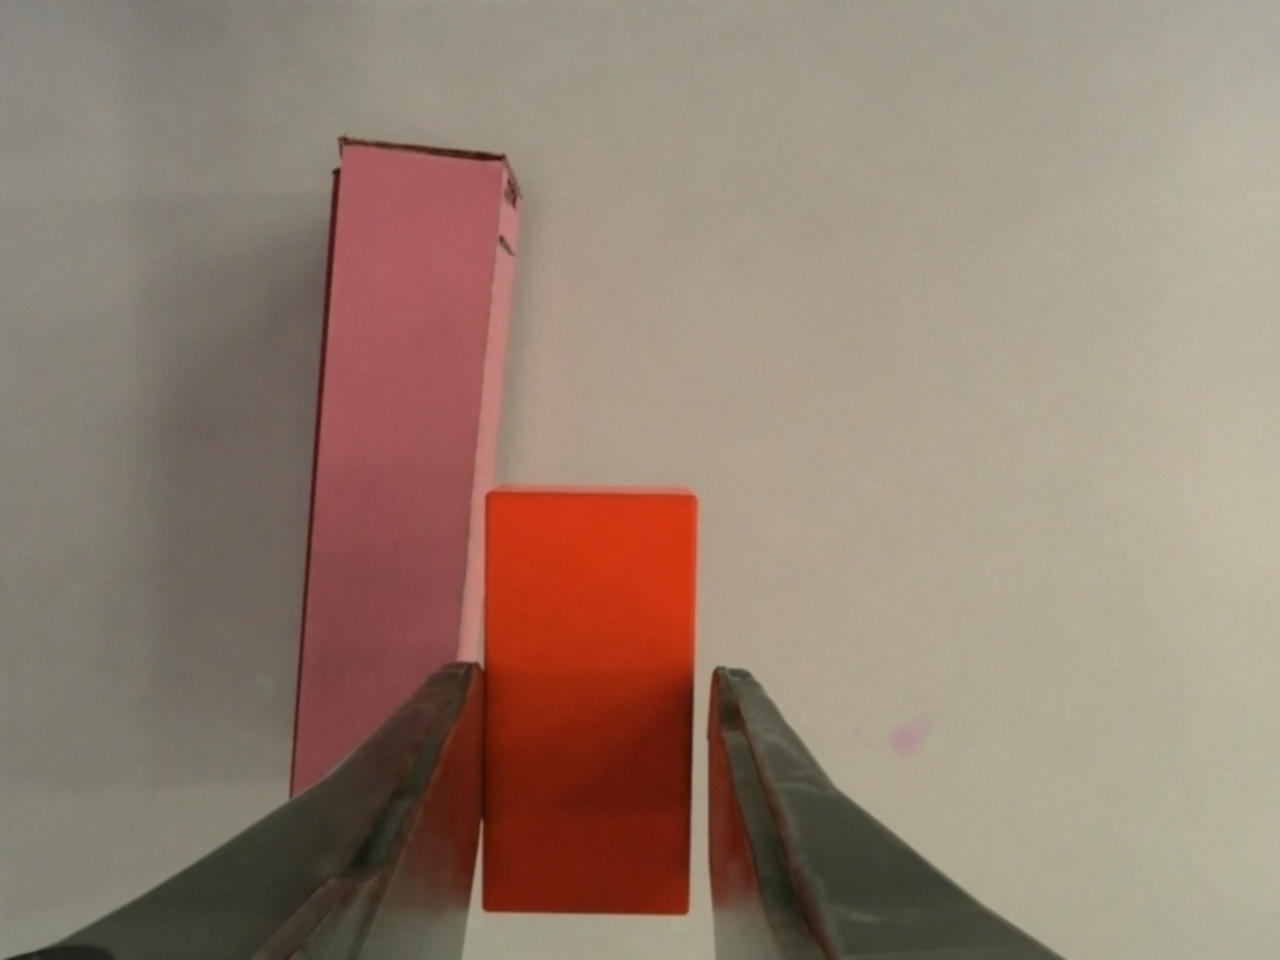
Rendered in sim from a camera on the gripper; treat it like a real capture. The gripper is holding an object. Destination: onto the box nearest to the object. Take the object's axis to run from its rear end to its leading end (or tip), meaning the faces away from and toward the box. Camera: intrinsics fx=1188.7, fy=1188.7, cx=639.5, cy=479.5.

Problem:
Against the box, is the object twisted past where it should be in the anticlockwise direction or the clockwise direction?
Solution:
anticlockwise
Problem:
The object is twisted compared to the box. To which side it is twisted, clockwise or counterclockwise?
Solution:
Counterclockwise
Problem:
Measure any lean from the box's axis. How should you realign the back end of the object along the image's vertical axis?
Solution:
Tilt it down
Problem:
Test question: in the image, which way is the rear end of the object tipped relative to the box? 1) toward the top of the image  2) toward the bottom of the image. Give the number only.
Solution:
1
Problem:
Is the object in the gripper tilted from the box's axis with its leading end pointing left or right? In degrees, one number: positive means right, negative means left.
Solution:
-1
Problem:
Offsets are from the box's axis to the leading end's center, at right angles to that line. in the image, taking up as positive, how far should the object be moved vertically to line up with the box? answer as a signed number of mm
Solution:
+9.7 mm
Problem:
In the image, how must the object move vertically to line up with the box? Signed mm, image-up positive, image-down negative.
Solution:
+9.7 mm
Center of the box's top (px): [385, 554]
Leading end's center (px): [592, 680]
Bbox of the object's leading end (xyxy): [494, 483, 693, 873]
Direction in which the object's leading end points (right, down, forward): [0.00, -0.07, 1.00]
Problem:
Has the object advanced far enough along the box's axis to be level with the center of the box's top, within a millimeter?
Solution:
No
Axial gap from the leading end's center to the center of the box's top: 33.6 mm
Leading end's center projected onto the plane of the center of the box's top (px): [603, 616]
